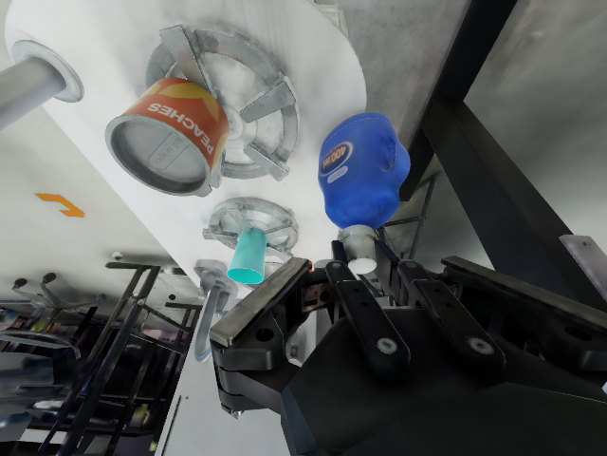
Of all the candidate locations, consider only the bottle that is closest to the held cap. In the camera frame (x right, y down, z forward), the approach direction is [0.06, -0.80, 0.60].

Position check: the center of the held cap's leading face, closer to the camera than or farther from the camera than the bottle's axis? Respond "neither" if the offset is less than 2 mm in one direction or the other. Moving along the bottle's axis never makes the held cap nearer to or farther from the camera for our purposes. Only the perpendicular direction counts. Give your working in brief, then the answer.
Leading end at (356,236), bottle at (366,226)
Gap along the axis ≈ 4.2 mm
Pushed straight on, it lands at (356,231)
Its miss has a component of 4.3 px farther from the camera
Scale that way ≈ 0.85 px/mm
Offset = 4.3 / 0.85 = 5.1 mm
Answer: Farther
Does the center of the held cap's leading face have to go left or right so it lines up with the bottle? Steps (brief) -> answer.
Leading end at (356,236), bottle at (366,226)
Gap along the axis ≈ 4.2 mm
Pushed straight on, it lands at (356,231)
Its miss has a component of 10.7 px left
Scale that way ≈ 1.46 px/mm
Offset = 10.7 / 1.46 = 7.3 mm
Answer: Right
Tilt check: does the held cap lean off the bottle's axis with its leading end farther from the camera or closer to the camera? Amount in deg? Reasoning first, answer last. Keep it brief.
Leading end at (356,236)
20 mm back along its center line: (360,260)
If it were straight, that would be at (359,261)
The difference has a component of 1.0 px closer to the camera
At about 0.76 px/mm, that's 1.0 / 0.76 = 1.3 mm
Its back end leans asin(1.3 / 20) = 4° that way, so its leading end points farther from the camera
Answer: Farther, 4 deg
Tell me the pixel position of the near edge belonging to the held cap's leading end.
(354,224)
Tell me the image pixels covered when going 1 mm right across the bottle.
1.5
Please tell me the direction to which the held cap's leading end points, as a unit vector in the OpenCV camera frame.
[0.03, -0.75, 0.66]
